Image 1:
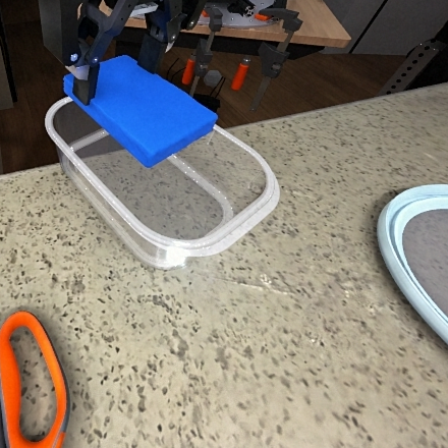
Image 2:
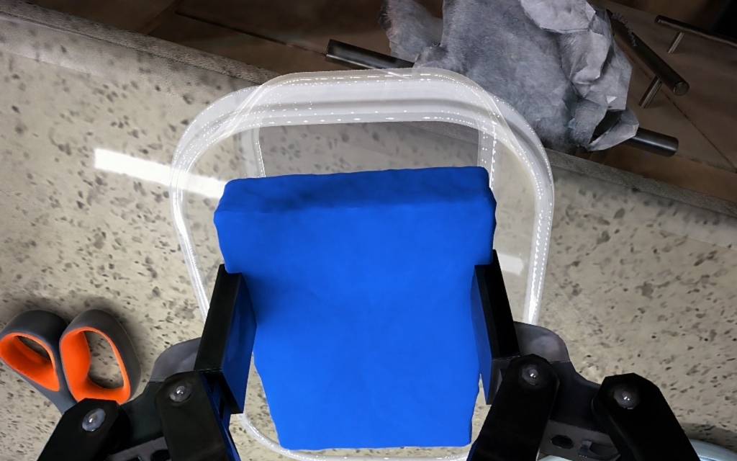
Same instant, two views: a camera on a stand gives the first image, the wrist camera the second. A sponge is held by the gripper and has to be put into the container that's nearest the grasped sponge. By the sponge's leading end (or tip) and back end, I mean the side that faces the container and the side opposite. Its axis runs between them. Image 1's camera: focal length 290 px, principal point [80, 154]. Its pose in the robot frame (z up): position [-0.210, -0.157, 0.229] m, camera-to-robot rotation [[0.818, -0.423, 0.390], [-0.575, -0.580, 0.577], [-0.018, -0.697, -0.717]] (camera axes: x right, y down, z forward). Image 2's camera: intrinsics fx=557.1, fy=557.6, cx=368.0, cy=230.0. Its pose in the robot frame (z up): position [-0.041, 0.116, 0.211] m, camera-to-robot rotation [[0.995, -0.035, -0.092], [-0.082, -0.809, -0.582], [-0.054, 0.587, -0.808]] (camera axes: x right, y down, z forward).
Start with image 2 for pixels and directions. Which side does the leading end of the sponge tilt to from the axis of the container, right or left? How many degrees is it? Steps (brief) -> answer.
Leading end at [367, 312]
10 mm back along its center line: [366, 335]
If it were straight, that would be at [365, 334]
The difference has a component of 0.8 px right
At about 3.08 px/mm, that's 0.8 / 3.08 = 0.3 mm
Its back end leans asin(0.3 / 10) = 2° that way, so its leading end points left
=> Left, 2°
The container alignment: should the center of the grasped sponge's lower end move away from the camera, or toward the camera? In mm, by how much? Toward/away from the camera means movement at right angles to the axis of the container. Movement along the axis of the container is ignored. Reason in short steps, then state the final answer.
Image 2: leading end at [367, 312], container at [367, 332]
Image 1: leading end at [133, 110], container at [148, 140]
Let g be the gap along the axis, d the offset away from image 2's camera, and s the offset to the right in image 2
s ≈ -0.5 mm
In image 2 it looks -6.5 mm out along the axis: 0.72 g + 0.69 d = -6.5
In image 1 it looks 22.8 mm out along the axis: 0.74 g - 0.48 d + 0.46 s = 22.8
Solving: g = 14.9 mm, d = -25.0 mm
=> Away, 25.0 mm
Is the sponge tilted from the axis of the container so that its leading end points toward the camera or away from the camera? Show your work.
Leading end at [367, 312]
10 mm back along its center line: [366, 335]
If it were straight, that would be at [365, 334]
The difference has a component of 0.7 px away from the camera
At about 2.15 px/mm, that's 0.7 / 2.15 = 0.3 mm
Its back end leans asin(0.3 / 10) = 2° that way, so its leading end points toward the camera
=> Toward
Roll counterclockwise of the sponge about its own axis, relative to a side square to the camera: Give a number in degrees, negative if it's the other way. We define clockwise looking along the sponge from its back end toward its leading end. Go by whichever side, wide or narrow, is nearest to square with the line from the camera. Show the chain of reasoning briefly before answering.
Across its leading end, its midline runs from [260, 314] to [477, 310]
Square to the camera, that would run from [259, 307] to [476, 317]
So it's rolled about 5° counterclockwise
=> 5
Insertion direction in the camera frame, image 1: [0.02, 0.70, 0.72]
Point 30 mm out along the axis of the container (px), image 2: [362, 396]
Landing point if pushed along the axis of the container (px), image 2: [369, 283]
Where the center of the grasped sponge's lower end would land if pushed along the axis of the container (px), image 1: [131, 123]
